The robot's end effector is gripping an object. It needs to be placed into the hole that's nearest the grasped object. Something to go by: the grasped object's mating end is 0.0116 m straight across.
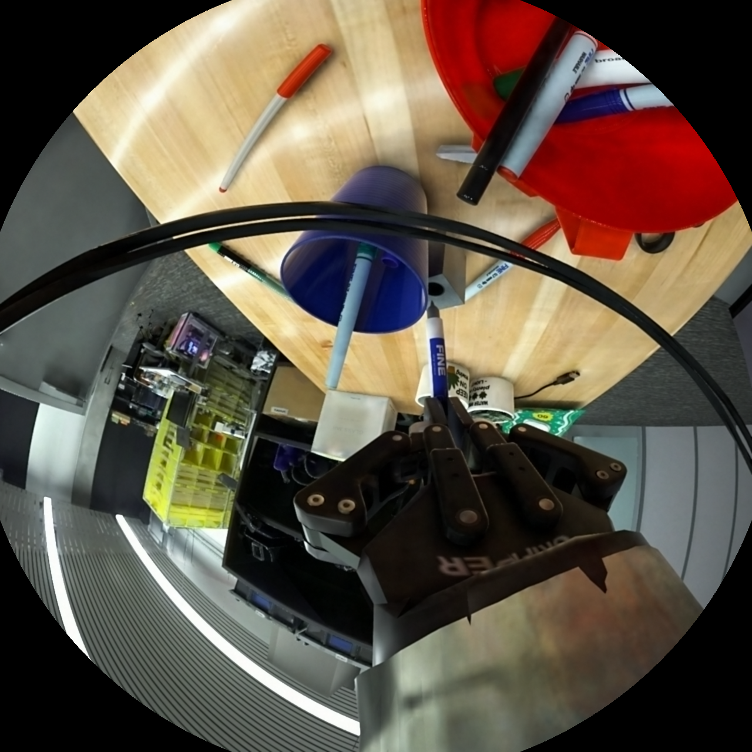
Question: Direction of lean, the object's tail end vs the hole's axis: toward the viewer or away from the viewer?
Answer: away

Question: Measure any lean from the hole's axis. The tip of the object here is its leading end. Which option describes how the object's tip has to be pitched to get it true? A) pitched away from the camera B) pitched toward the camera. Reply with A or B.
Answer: A

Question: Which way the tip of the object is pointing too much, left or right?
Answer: It points too much to the left.

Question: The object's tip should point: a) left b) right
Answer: b

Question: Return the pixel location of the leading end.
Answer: (431, 300)

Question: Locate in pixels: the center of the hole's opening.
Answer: (433, 289)

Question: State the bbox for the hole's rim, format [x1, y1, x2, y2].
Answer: [423, 282, 443, 295]

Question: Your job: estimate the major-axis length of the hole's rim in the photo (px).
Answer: 20

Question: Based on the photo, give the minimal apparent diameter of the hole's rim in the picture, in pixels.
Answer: 13

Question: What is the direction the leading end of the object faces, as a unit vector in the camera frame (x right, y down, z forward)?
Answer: [-0.02, -0.98, 0.20]

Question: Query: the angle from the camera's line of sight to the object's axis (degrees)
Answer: 63

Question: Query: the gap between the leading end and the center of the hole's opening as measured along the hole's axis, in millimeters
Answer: 11.2

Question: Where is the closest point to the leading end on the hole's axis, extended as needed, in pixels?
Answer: (432, 301)

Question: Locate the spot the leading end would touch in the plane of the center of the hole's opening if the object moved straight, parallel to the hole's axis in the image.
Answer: (433, 288)

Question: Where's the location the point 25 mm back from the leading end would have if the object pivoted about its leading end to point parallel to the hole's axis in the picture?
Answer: (427, 331)
